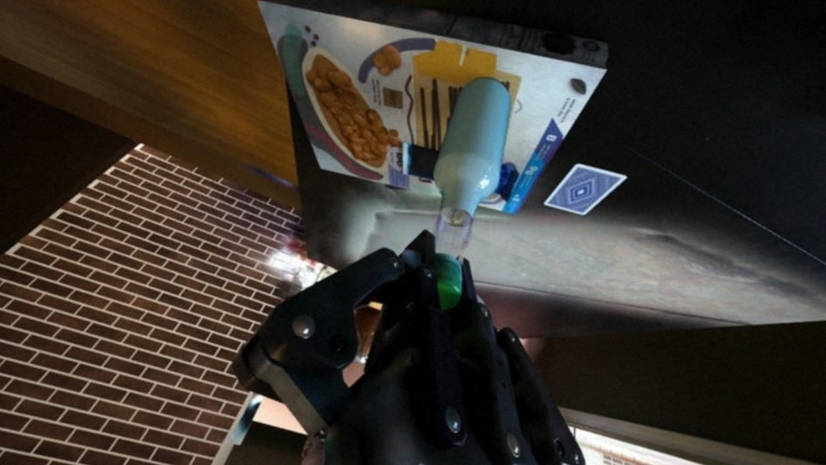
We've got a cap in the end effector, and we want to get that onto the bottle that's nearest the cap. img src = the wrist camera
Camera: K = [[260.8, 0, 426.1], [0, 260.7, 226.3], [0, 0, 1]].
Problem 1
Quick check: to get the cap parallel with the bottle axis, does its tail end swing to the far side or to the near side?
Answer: Far side
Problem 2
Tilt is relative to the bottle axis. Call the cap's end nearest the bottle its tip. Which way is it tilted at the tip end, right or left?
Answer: left
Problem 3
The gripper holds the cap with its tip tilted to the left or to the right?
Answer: The tip is tilted to the left.
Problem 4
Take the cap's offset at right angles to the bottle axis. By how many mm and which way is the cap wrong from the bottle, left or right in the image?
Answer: 2 mm left
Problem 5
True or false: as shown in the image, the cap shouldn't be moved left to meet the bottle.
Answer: True
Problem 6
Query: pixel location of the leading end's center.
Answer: (439, 268)
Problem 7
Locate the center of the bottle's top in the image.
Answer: (445, 260)
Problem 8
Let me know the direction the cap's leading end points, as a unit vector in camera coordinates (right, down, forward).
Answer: [0.08, -0.59, 0.80]
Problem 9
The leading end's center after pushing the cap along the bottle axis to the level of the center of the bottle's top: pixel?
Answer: (441, 259)
